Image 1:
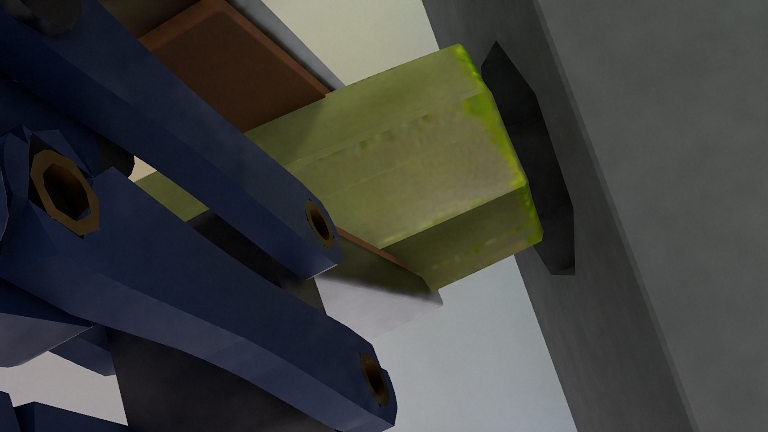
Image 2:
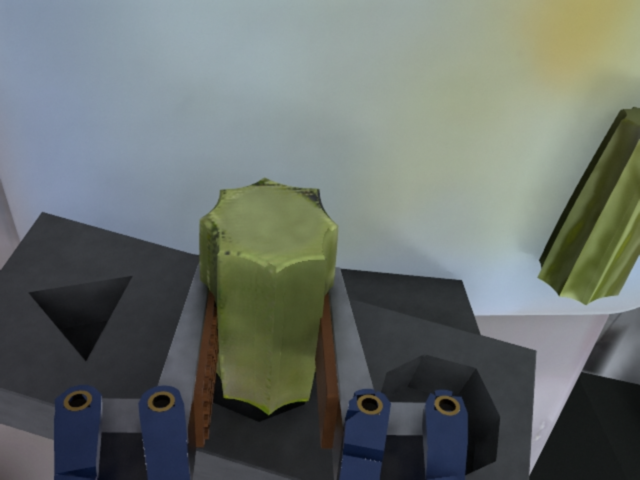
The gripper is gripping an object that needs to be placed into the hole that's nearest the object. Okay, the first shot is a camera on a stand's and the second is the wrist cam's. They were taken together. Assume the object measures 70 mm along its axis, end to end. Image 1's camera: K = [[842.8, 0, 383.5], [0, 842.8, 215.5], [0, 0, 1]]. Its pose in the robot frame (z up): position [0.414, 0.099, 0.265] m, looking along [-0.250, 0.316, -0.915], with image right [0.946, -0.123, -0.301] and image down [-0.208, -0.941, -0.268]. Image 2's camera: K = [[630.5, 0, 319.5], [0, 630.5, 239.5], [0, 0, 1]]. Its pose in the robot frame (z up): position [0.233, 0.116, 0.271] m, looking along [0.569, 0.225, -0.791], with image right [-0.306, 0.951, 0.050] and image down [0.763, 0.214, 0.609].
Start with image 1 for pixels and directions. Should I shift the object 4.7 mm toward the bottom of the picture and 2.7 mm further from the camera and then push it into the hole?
Not yet. Swing the object's rear end 4 degrees toward the top of the picture and 8 degrees nearer to the camera, pivoting on its leading end. Then make that move, and push it straight in.
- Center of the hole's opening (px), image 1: (523, 162)
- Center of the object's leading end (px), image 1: (501, 142)
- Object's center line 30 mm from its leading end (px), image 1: (350, 206)
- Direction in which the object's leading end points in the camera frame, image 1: [0.92, -0.39, -0.07]
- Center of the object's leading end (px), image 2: (267, 366)
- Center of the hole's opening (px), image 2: (257, 359)
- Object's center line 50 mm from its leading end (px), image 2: (271, 269)
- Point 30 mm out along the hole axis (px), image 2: (259, 318)
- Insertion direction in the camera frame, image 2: [-0.10, 0.60, 0.80]
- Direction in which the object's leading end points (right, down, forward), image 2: [-0.08, 0.72, 0.69]
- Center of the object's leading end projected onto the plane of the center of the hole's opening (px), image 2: (266, 370)
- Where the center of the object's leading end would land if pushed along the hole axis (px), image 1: (518, 136)
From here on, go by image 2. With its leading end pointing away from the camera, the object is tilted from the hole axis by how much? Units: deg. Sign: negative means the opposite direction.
-9
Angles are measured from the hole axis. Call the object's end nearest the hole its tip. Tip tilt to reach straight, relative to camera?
9° away from the camera.
